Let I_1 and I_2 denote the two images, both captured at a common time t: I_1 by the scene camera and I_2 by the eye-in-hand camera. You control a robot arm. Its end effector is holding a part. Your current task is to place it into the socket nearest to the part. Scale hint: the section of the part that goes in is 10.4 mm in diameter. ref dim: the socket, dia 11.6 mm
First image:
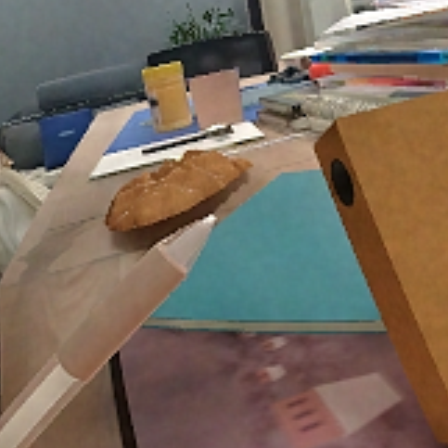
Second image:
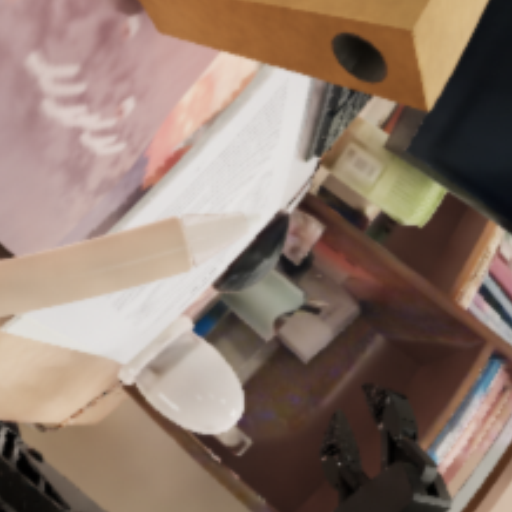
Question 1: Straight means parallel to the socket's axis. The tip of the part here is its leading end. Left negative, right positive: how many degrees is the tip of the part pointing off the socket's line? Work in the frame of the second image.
29.5°
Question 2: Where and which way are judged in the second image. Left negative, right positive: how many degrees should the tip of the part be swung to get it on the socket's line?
-29.5°
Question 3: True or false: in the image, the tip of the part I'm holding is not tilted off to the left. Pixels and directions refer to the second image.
True
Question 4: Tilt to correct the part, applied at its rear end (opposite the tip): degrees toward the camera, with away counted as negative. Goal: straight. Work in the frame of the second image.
2.7°
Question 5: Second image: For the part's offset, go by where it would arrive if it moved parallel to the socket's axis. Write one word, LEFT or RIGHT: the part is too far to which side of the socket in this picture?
RIGHT
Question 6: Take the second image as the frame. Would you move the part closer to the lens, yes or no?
Yes
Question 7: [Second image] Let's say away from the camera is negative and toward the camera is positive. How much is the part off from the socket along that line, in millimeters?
-3.8 mm
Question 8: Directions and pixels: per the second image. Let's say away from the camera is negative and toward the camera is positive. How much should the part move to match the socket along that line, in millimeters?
+3.8 mm
